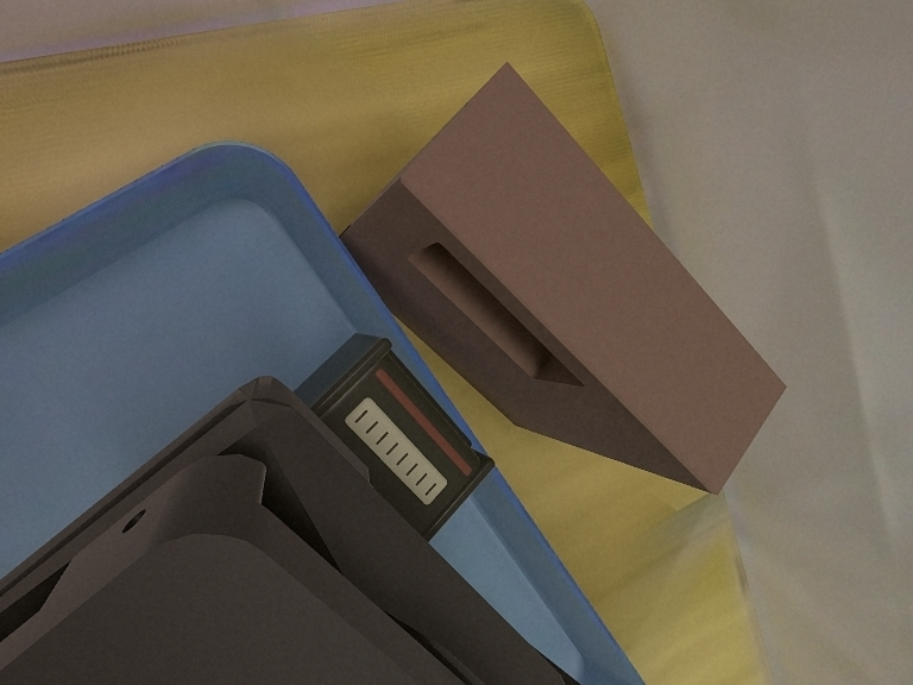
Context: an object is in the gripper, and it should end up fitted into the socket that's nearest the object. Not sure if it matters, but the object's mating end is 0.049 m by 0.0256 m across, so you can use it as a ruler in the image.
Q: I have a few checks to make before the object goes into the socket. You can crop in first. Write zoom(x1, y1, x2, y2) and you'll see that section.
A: zoom(250, 180, 660, 590)
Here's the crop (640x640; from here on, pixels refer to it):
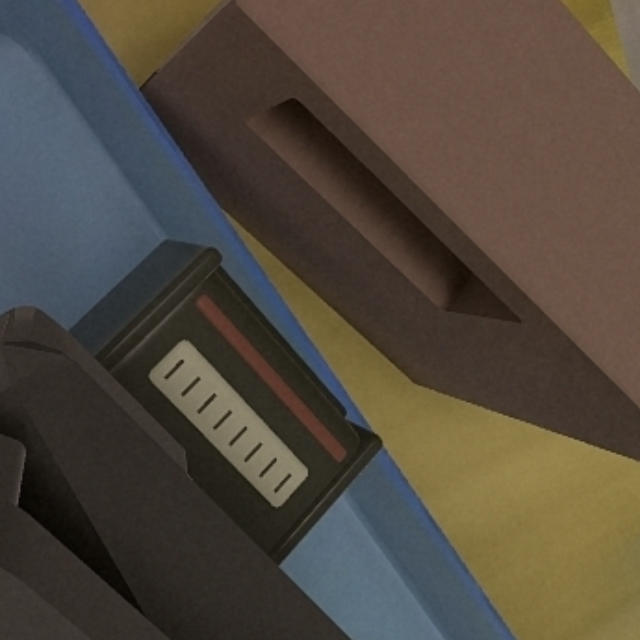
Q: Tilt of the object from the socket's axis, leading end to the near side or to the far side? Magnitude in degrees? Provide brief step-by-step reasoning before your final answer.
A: If it were straight, the object would be seen about 83° from end-on
It's seen about 79° from end-on
Its back end leans 83 - 79 = 4° to the near side, so its leading end points to the far side
Final answer: 4° to the far side
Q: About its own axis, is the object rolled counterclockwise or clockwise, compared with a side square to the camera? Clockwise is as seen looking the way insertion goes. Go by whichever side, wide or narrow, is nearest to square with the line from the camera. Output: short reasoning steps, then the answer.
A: Across its leading end, its midline runs from x=194, y=236 to x=356, y=422
Square to the camera, that would run from x=184, y=241 to x=376, y=427
So it's rolled about 24° clockwise
Final answer: Clockwise
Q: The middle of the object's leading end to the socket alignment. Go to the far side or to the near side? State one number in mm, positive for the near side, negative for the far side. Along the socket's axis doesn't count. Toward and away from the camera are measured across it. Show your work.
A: Leading end at x=280, y=334, socket at x=378, y=218
Gap along the axis ≈ 23.4 mm
Pushed straight in, it lands at x=359, y=237
Its miss has a component of 26.7 px to the far side
Scale that way ≈ 1.53 px/mm
Offset = 26.7 / 1.53 = 17.5 mm
Final answer: +17.5
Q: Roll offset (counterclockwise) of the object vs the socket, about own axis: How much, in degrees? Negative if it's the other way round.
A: -7
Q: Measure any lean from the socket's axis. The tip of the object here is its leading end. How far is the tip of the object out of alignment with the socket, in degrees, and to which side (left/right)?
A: 5 degrees, right
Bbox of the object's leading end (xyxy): [172, 232, 390, 439]
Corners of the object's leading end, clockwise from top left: x=172, y=232, x=220, y=240, x=390, y=439, x=327, y=407
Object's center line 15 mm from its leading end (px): x=221, y=395
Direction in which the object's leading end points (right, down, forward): [0.67, -0.68, 0.29]
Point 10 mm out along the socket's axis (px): x=341, y=263
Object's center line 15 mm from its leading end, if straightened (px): x=226, y=400
